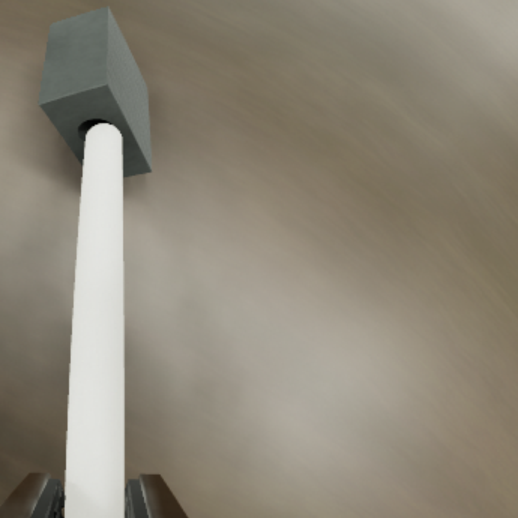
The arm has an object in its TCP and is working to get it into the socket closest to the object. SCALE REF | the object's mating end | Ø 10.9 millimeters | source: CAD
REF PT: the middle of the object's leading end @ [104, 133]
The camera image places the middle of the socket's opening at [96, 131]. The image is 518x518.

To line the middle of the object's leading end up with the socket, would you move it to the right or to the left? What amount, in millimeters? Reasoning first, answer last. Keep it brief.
Leading end at [104, 133], socket at [96, 131]
Gap along the axis ≈ 1.5 mm
Pushed straight in, it lands at [104, 130]
Its miss has a component of 7.7 px to the right
Scale that way ≈ 3.3 px/mm
Offset = 7.7 / 3.3 = 2.3 mm
Final answer: Left, 2.3 mm
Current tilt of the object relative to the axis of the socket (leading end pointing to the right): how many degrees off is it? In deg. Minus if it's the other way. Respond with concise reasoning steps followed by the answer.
Leading end at [104, 133]
50 mm back along its center line: [100, 241]
If it were straight, that would be at [102, 260]
The difference has a component of 2.3 px to the left
At about 3.99 px/mm, that's 2.3 / 3.99 = 0.6 mm
Its back end leans asin(0.6 / 50) = 1° that way, so its leading end points to the right
Final answer: 1
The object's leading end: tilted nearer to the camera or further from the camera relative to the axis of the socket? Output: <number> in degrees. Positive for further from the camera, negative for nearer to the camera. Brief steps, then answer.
If it were straight, the object would be seen about 43° from end-on
It's seen about 34° from end-on
Its back end leans 43 - 34 = 9° nearer to the camera, so its leading end points further from the camera
Final answer: 9
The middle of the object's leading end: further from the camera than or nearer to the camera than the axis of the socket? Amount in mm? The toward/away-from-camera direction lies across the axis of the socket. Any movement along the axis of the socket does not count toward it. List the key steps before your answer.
Leading end at [104, 133], socket at [96, 131]
Gap along the axis ≈ 1.5 mm
Pushed straight in, it lands at [104, 130]
Its miss has a component of 1.1 px nearer to the camera
Scale that way ≈ 2.17 px/mm
Offset = 1.1 / 2.17 = 0.5 mm
Final answer: Nearer, 0.5 mm
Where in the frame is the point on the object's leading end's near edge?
[104, 121]
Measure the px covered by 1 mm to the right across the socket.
3.3
